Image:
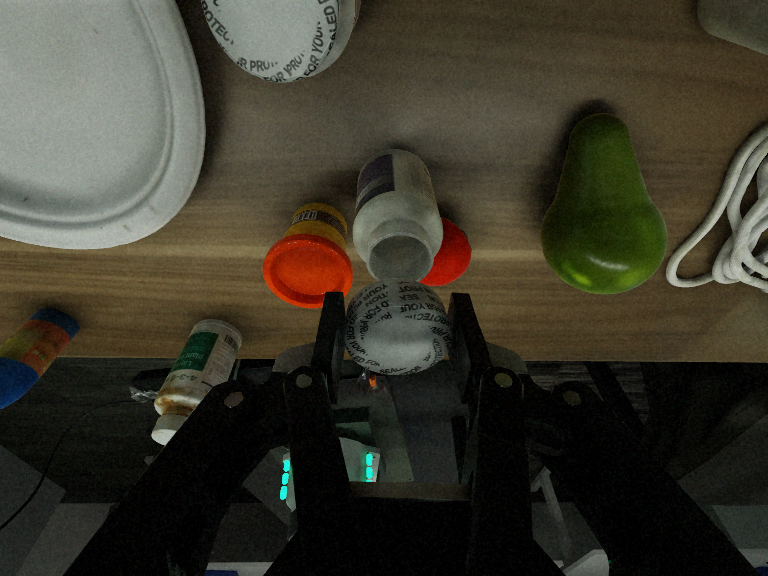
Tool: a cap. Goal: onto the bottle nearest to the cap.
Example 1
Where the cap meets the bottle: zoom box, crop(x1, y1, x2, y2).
crop(330, 240, 500, 410)
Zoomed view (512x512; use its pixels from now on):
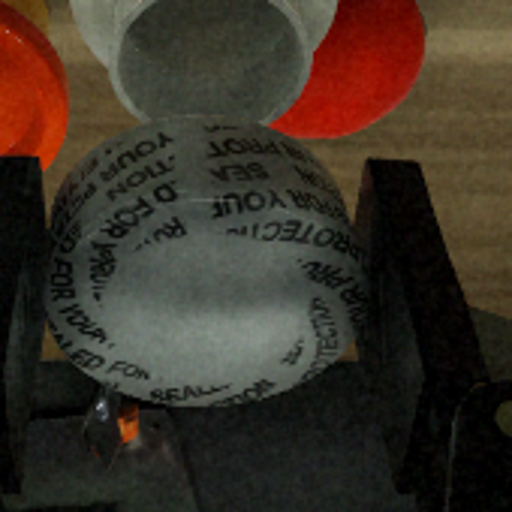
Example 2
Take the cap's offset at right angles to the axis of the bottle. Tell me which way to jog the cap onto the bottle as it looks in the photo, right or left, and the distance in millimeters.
Right, 3.5 millimeters
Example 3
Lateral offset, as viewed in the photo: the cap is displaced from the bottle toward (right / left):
Left
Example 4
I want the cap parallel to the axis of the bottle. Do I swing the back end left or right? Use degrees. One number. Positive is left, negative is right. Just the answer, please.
1
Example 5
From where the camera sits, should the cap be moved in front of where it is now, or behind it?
in front
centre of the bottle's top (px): [210, 65]
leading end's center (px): [194, 218]
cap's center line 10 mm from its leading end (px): [198, 273]
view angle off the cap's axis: 44°
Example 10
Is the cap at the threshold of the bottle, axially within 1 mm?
no
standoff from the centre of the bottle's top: 31.2 mm
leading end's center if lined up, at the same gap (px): [220, 206]
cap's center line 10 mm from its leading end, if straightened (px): [197, 274]
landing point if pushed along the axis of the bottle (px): [188, 76]
